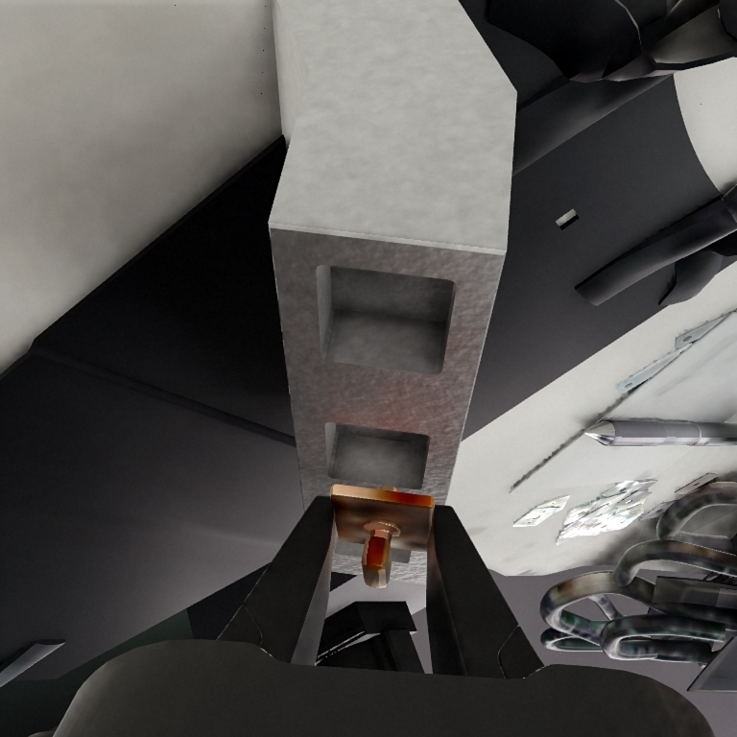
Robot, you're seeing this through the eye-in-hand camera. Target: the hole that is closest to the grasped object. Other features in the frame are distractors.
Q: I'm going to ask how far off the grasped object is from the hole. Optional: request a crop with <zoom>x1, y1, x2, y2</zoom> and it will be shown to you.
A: <zoom>260, 380, 490, 610</zoom>
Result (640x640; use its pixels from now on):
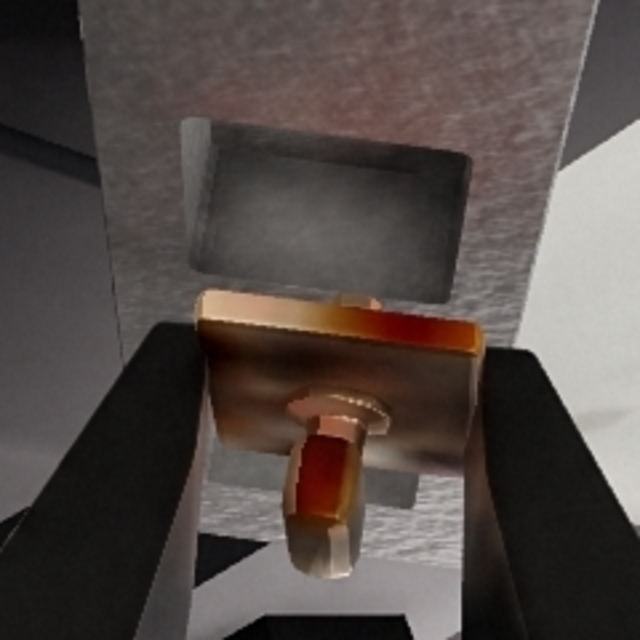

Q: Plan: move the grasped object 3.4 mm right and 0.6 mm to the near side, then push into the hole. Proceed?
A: No. That move goes the wrong way. Turn the grasped object 3 degrees clockwise, as seen from its back end. Move the grasped object 3.4 mm left and 0.6 mm to the near side. Then guide it straight in.

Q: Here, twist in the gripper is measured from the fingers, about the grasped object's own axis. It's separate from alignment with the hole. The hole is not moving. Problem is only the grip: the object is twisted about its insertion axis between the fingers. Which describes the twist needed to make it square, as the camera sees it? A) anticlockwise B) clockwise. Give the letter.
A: B

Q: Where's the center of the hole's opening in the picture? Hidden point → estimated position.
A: [322, 216]

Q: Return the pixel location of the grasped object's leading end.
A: [355, 303]

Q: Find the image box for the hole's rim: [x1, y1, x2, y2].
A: [179, 114, 475, 307]

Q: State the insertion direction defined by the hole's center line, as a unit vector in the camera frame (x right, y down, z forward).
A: [0.14, -0.83, 0.53]

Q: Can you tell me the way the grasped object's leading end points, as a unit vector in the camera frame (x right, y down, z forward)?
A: [0.15, -0.84, 0.53]

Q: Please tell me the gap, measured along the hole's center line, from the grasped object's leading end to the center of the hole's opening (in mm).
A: 6.3 mm

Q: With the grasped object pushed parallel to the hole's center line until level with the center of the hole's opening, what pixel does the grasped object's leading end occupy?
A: [366, 226]

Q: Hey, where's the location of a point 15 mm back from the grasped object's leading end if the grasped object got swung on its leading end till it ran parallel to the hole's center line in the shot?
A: [328, 497]
